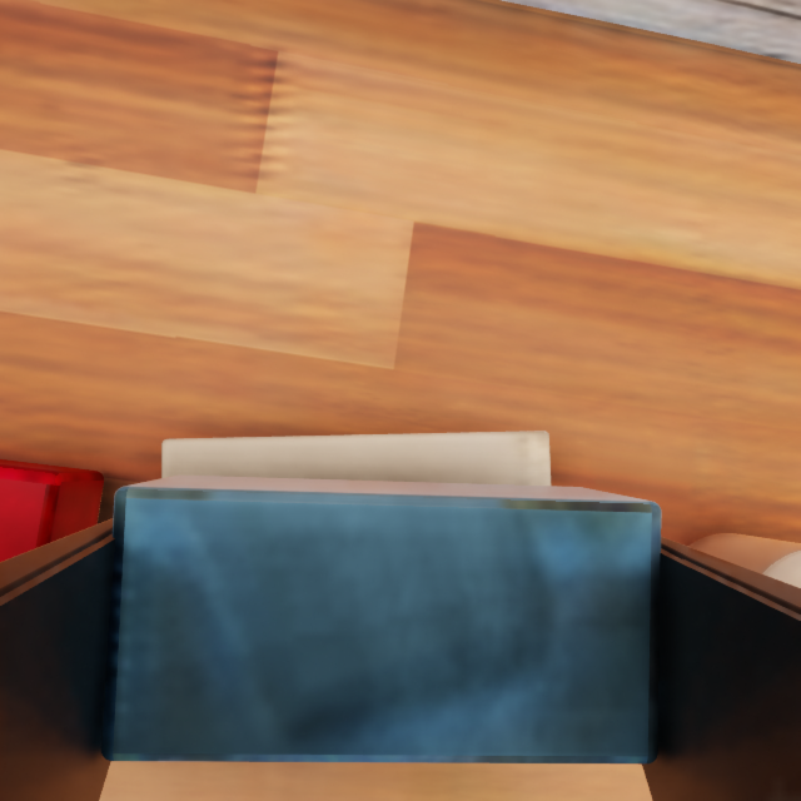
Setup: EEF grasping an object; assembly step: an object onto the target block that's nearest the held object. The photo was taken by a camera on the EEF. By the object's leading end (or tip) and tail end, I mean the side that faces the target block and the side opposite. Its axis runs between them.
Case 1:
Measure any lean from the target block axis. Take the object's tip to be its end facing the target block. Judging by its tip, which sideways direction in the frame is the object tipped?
Right
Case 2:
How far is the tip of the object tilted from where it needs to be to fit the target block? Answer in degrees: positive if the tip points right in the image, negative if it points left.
+3°
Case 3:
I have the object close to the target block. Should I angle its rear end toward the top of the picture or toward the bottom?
Top
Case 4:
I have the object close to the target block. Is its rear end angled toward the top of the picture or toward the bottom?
Bottom
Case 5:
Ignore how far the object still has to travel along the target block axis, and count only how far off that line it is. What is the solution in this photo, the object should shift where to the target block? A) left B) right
A
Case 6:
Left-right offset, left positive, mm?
-1.6 mm
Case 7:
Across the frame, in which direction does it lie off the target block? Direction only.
right
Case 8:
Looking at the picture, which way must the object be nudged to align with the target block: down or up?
Up
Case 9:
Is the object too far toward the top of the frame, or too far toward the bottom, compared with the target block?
Too far toward the bottom
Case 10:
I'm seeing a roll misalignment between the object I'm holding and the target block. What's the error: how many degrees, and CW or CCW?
3° CW
